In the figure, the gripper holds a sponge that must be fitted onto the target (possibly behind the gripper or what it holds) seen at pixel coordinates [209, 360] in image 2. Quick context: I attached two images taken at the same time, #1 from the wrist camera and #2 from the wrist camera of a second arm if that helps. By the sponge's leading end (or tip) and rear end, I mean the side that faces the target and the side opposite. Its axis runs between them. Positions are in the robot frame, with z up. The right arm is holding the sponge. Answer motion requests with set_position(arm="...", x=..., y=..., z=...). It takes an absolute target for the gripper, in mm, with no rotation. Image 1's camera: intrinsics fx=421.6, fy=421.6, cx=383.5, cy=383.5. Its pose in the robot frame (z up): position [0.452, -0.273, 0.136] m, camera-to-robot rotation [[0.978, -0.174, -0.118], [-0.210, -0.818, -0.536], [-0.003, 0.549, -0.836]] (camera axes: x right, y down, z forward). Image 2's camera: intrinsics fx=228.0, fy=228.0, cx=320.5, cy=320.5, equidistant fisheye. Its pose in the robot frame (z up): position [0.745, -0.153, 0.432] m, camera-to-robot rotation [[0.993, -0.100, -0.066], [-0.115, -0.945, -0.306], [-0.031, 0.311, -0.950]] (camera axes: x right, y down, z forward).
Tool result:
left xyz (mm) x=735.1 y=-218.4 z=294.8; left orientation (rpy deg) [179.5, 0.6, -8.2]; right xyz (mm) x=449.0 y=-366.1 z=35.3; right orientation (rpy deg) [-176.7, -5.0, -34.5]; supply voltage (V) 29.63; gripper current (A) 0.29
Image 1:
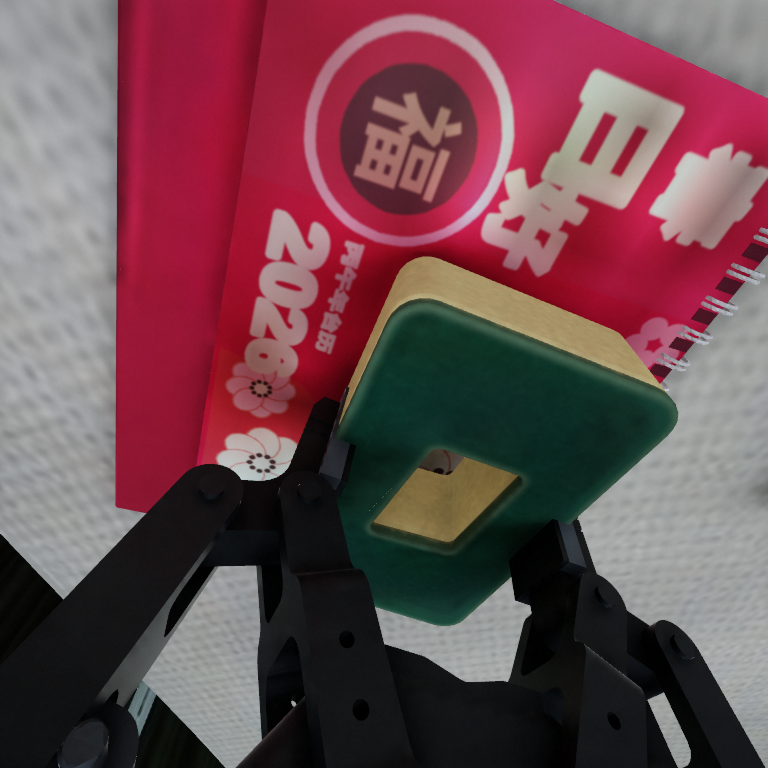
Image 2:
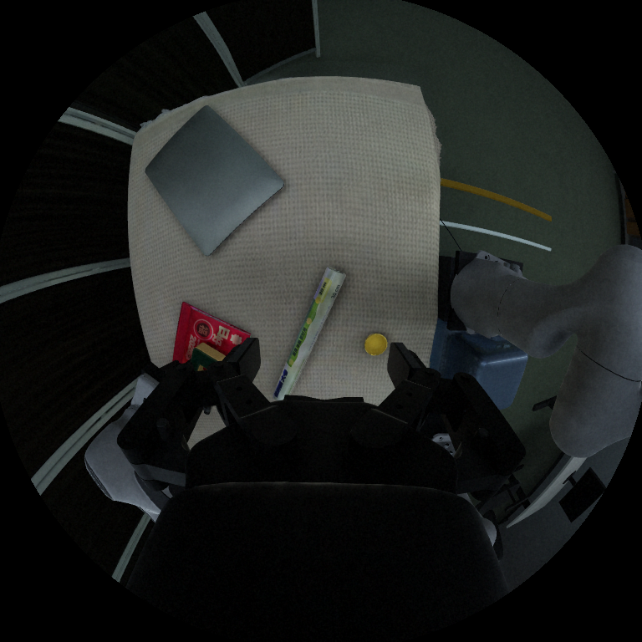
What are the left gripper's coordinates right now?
x=735.1 y=-218.4 z=294.8
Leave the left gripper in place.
set_position(arm="left", x=735.1, y=-218.4, z=294.8)
